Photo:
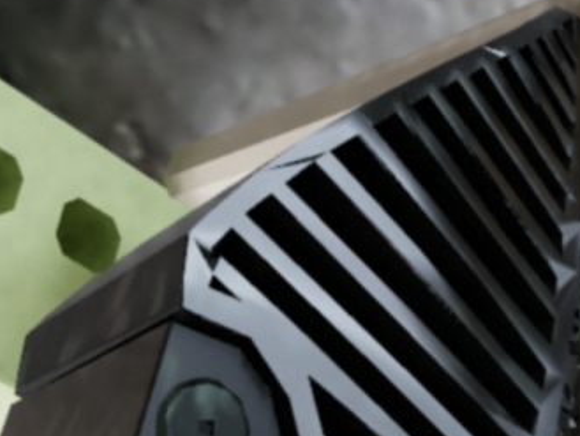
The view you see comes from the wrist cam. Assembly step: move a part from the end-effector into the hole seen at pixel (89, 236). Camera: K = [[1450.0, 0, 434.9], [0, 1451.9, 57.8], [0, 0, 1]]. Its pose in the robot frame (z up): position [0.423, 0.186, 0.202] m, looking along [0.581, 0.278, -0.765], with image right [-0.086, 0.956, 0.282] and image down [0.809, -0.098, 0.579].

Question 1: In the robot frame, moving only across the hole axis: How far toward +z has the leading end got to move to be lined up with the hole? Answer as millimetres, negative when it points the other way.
5

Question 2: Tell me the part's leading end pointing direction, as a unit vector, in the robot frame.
[0.69, -0.26, -0.67]

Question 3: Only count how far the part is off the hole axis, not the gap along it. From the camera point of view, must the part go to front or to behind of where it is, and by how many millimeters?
To front, 6 mm

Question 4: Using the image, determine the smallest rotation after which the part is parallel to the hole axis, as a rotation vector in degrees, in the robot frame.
[-19, -5, -17]

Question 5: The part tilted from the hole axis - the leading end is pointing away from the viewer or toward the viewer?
away

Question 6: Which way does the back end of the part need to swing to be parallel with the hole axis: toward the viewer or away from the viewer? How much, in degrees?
25.9° away

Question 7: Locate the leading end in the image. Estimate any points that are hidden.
(200, 179)

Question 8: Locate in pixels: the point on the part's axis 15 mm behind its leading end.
(239, 165)

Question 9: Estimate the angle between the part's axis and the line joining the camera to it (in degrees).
22.0

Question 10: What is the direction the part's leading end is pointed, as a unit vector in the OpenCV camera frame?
[-0.50, 0.20, 0.85]

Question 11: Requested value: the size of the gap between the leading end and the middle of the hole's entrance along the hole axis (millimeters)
18

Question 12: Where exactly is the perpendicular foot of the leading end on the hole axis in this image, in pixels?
(177, 206)

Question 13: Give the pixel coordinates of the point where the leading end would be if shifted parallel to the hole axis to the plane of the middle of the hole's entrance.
(112, 209)
